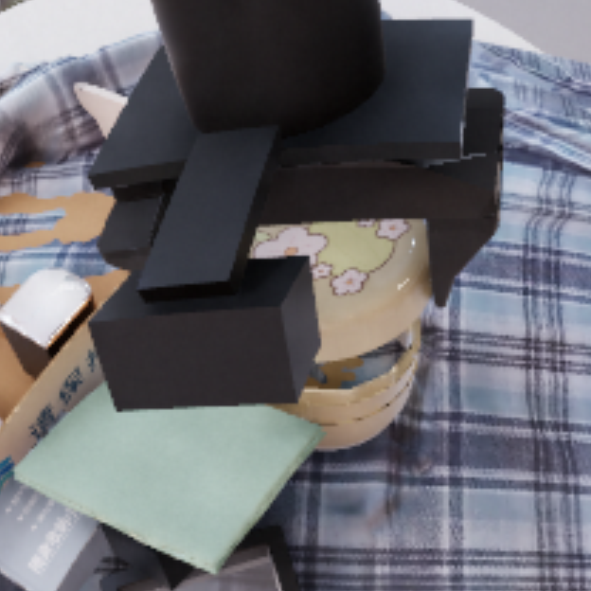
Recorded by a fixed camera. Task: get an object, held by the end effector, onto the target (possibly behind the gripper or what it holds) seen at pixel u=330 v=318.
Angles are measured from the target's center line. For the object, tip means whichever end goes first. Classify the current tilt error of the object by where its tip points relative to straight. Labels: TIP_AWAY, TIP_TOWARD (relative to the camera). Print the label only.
TIP_TOWARD

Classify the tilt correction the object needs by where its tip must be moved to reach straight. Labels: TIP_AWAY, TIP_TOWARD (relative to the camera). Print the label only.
TIP_AWAY

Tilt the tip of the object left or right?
Left

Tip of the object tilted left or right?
Right

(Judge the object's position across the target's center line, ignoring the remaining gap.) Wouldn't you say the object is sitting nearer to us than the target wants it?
No

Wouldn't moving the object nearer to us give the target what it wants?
Yes

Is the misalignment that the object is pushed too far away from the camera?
Yes
